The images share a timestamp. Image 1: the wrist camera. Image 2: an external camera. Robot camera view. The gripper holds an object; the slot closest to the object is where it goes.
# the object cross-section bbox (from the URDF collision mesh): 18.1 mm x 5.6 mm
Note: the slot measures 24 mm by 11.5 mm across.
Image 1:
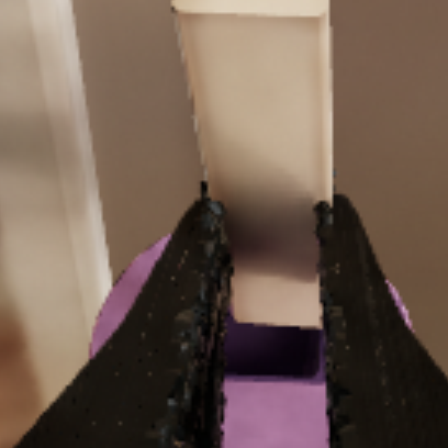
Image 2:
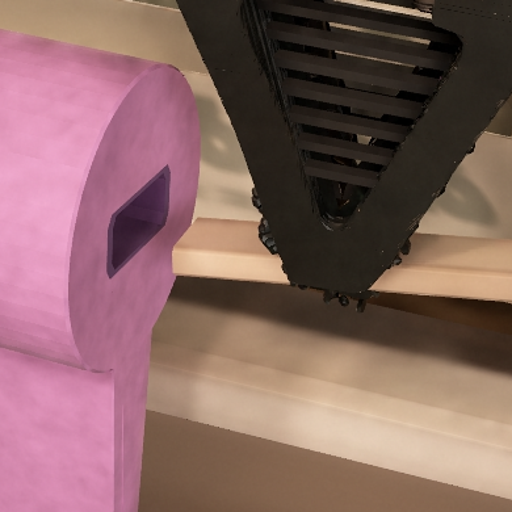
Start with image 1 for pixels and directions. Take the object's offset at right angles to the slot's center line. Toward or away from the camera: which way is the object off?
Away from the camera
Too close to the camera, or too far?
Too far.
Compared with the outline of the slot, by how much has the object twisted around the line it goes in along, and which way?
Clockwise, 5°.
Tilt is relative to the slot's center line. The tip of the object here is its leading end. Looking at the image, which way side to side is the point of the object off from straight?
Right
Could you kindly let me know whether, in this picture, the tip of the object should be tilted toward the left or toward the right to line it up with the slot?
The tip should be tilted toward the left.
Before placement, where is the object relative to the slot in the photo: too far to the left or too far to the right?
It's too far to the right.
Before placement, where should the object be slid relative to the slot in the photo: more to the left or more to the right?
It should be slid more to the left.
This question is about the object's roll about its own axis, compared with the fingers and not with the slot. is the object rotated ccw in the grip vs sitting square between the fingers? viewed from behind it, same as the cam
no
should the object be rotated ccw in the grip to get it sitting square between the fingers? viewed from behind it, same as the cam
yes
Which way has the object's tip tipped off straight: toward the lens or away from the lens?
Away from the lens, by 7°.
